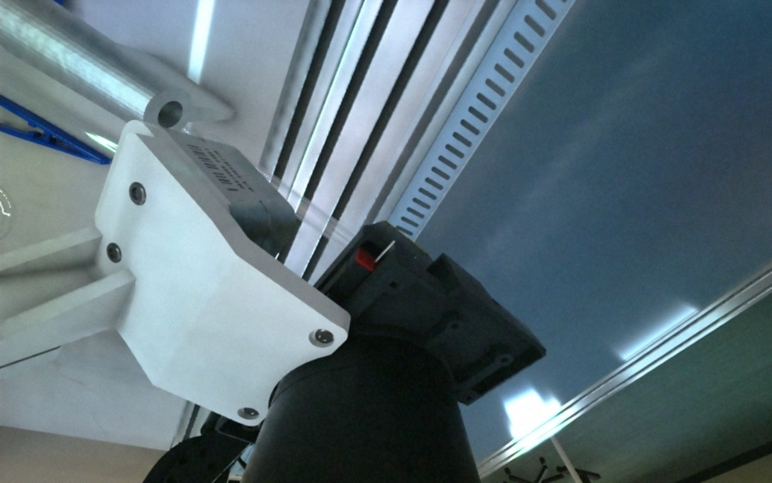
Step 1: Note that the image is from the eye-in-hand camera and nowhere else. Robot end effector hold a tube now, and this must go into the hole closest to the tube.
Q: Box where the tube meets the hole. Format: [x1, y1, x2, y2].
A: [120, 60, 250, 190]
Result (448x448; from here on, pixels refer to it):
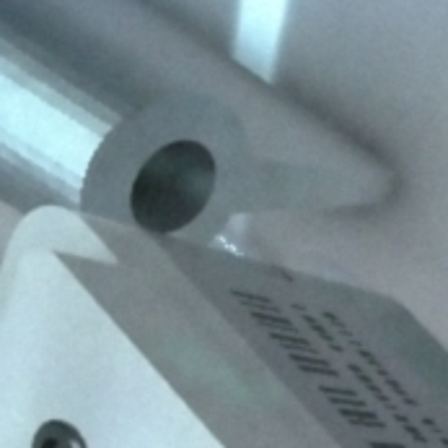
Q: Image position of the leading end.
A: (298, 282)
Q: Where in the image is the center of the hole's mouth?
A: (175, 188)
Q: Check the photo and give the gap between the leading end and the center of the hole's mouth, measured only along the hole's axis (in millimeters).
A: 20.4 mm
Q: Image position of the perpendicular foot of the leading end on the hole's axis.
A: (312, 275)
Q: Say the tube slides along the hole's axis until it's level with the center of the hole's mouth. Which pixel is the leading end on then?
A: (158, 193)
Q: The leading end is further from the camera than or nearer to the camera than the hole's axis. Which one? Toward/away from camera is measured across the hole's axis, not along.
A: Nearer
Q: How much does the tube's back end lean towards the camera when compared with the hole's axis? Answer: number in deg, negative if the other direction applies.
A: -0.2
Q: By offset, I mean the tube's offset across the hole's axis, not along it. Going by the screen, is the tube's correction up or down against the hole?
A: The correction is up on the screen.
